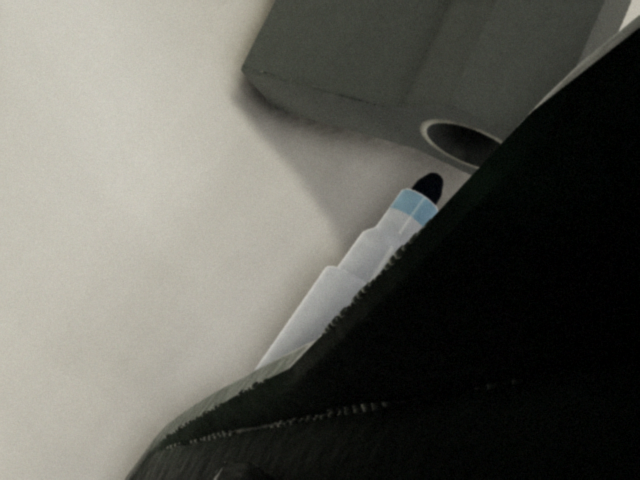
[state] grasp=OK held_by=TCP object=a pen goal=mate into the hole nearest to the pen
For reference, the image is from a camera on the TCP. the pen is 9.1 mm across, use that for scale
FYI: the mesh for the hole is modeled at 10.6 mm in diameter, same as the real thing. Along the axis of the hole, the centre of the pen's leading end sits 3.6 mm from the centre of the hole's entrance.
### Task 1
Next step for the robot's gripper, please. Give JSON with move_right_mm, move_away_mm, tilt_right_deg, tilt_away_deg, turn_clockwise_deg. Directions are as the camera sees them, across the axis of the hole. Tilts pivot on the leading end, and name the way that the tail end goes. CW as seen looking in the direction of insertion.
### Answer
{"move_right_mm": 2.1, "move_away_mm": -2.9, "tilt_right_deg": 9, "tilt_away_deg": 5, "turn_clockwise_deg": 0}

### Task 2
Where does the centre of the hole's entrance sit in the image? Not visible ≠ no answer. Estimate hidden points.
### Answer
[470, 147]

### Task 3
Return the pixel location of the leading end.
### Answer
[437, 175]

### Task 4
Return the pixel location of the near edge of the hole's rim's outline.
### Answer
[478, 131]

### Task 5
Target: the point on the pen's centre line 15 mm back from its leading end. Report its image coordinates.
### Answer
[366, 280]

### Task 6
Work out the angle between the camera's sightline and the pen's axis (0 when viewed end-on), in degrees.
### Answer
68.8°

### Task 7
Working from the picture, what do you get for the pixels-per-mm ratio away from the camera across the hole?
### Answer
3.1

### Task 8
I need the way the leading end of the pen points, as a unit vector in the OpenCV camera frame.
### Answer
[0.56, -0.80, 0.21]

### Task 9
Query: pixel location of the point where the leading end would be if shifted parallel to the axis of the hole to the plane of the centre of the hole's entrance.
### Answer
[450, 148]

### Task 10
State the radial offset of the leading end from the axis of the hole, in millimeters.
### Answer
4 mm
